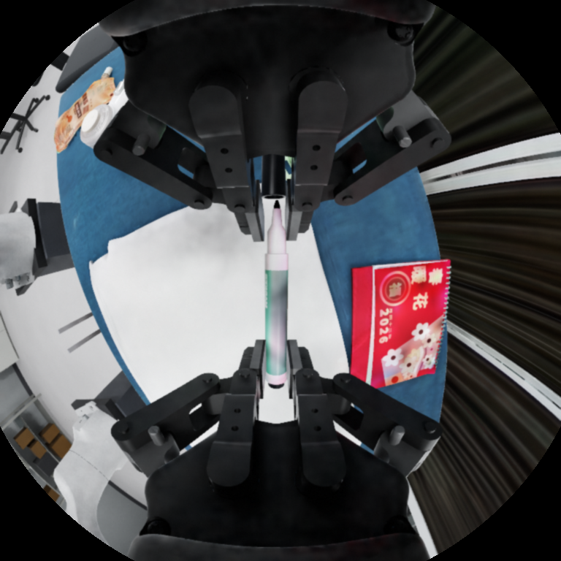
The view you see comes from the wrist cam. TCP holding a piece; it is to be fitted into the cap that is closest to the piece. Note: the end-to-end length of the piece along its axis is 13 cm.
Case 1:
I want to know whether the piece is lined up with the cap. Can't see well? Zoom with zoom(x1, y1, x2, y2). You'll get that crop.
zoom(230, 180, 330, 280)
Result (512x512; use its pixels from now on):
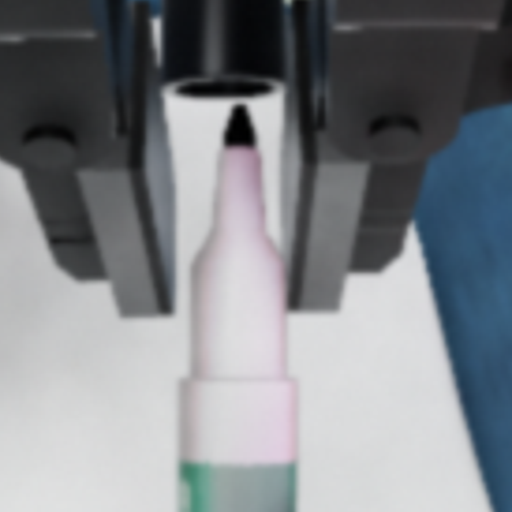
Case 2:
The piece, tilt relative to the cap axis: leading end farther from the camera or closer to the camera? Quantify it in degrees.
farther, 2.7°
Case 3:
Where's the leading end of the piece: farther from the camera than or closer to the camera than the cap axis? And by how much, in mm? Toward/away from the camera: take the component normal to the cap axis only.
Can't tell exactly from this view: somewhere between 7 mm closer and 3 mm farther. I'd look again from closer, or from another side.
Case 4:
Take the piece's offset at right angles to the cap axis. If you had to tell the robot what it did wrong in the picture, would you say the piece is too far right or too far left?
I'd say it's too far right.
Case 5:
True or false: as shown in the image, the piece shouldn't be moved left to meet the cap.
False
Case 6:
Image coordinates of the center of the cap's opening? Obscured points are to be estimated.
(224,89)
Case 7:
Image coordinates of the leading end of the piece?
(239,104)
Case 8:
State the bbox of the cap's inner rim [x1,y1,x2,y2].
[174, 79, 275, 98]
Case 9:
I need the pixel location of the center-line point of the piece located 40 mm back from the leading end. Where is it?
(237,426)
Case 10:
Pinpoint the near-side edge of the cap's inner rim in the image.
(224,79)
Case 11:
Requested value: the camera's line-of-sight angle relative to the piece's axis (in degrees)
77.2°
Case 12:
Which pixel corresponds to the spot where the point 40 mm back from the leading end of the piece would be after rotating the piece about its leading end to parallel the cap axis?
(246,424)
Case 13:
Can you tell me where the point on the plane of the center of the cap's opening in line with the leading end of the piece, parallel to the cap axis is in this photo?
(239,89)
